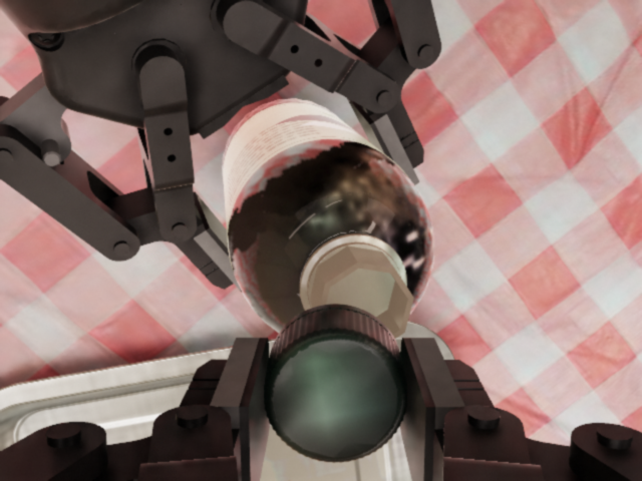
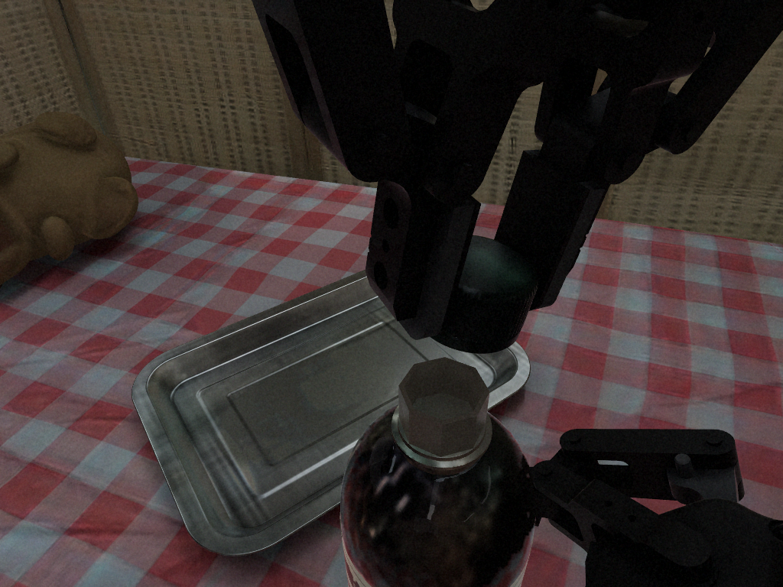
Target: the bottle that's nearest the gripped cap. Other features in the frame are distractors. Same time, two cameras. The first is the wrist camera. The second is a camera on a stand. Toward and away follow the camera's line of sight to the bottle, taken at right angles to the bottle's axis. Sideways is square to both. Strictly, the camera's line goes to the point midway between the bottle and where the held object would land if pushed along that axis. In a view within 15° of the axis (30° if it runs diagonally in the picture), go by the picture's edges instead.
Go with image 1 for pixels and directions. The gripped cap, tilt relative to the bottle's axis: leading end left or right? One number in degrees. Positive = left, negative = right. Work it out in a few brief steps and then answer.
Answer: Leading end at [335, 366]
10 mm back along its center line: [335, 385]
If it were straight, that would be at [342, 388]
The difference has a component of 5.4 px left
At about 4.74 px/mm, that's 5.4 / 4.74 = 1.1 mm
Its rear end leans asin(1.1 / 10) = 6° that way, so its leading end points right
=> -6

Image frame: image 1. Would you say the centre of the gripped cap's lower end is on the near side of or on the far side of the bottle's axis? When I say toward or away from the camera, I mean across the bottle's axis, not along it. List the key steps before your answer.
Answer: Image 1: leading end at [335, 366], bottle at [365, 309]
Image 2: leading end at [465, 315], bottle at [443, 388]
Let g be the gap along the axis, d the offset away from image 1's camera, and s the offset to the right in image 1
s ≈ -12.0 mm
In image 1 it looks 8.1 mm out along the axis: 0.43 g + 0.9 d + 0.07 s = 8.1
In image 2 it looks 19.5 mm out along the axis: 0.68 g + 0.39 d - 0.62 s = 19.5
Solving: g = 16.6 mm, d = 2.0 mm
=> Far side

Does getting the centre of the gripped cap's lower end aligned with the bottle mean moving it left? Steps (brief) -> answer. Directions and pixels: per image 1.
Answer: Leading end at [335, 366], bottle at [365, 309]
Gap along the axis ≈ 16.6 mm
Pushed straight on, it lands at [324, 335]
Its miss has a component of 49.0 px left
Scale that way ≈ 4.07 px/mm
Offset = 49.0 / 4.07 = 12.0 mm
=> No

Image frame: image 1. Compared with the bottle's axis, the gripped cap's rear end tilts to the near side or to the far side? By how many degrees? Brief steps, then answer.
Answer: Leading end at [335, 366]
10 mm back along its center line: [335, 385]
If it were straight, that would be at [342, 388]
The difference has a component of 5.5 px to the near side
At about 4.17 px/mm, that's 5.5 / 4.17 = 1.3 mm
Its rear end leans asin(1.3 / 10) = 7° that way, so its leading end points to the far side
=> Near side, 7°
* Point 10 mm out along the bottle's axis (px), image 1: [374, 325]
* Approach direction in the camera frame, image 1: [-0.15, -0.29, 0.94]
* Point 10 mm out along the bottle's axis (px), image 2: [445, 361]
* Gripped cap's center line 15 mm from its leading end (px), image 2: [479, 270]
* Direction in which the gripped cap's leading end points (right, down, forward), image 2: [-0.15, 0.79, 0.59]
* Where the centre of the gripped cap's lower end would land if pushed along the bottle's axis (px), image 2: [461, 360]

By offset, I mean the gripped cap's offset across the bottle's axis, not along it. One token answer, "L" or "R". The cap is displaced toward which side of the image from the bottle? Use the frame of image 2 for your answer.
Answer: R
